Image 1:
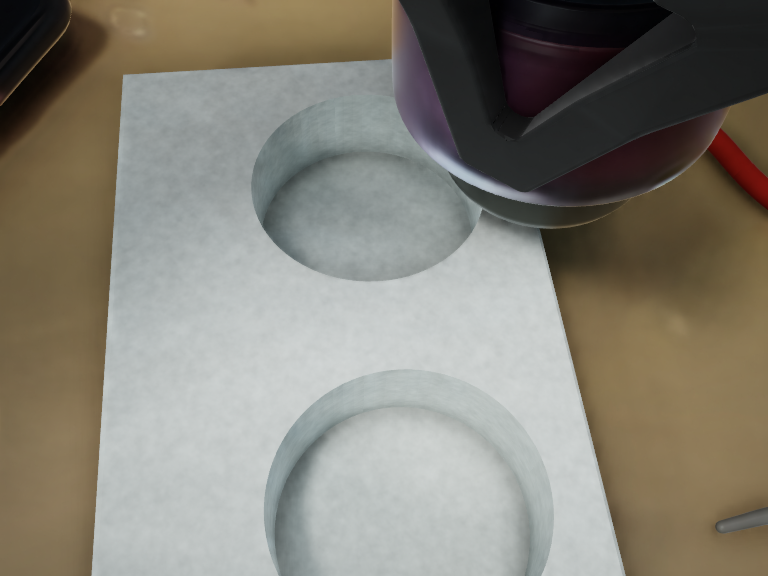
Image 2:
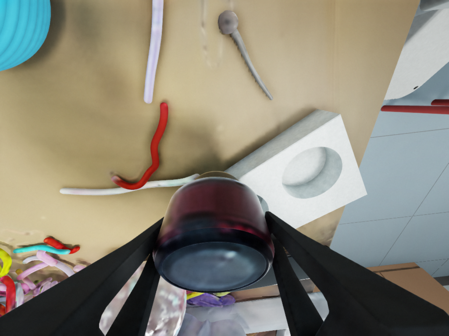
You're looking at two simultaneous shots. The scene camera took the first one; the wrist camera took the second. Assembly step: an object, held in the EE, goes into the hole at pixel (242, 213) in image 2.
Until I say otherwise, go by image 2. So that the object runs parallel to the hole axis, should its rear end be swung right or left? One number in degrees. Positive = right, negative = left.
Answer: 1

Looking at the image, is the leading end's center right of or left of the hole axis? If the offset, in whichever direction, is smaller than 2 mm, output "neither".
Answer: Left

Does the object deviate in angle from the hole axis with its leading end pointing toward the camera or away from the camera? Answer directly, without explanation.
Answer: Toward

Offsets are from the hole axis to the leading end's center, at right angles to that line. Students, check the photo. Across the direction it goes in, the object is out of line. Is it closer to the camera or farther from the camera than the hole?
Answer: Closer
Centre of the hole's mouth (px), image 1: [368, 181]
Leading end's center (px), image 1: [542, 153]
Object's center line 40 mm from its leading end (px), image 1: [572, 16]
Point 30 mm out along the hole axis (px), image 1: [371, 92]
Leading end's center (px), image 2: [216, 191]
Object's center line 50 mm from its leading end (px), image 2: [216, 244]
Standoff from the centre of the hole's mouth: 3.8 mm
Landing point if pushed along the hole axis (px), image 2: [216, 188]
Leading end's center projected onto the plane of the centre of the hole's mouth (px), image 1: [539, 163]

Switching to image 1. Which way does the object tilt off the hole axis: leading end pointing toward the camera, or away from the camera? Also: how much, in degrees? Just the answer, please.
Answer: Toward, 2°

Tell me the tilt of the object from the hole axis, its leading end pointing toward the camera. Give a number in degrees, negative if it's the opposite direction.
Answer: 2

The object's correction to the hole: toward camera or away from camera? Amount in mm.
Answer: Toward camera, 14.2 mm.

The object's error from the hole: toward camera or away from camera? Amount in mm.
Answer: Away from camera, 14.2 mm.
